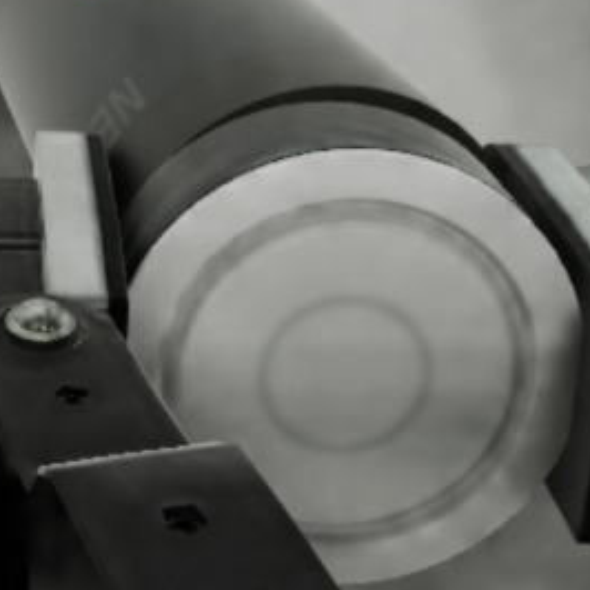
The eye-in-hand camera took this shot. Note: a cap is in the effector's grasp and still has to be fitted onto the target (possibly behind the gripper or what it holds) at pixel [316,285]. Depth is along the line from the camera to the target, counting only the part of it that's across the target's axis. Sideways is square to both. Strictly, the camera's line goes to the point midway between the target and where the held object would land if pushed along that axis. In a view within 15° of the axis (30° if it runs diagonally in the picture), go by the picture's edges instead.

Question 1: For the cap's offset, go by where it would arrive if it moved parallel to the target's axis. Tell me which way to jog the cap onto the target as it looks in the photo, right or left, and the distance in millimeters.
Right, 1.5 millimeters
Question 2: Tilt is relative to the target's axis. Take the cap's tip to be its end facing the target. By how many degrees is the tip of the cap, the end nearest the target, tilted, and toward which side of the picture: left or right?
5° to the right
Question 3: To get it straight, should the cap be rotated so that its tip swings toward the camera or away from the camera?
Toward the camera
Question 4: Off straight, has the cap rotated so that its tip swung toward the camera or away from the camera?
Away from the camera
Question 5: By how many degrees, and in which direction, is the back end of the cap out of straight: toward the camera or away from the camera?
6°, toward the camera
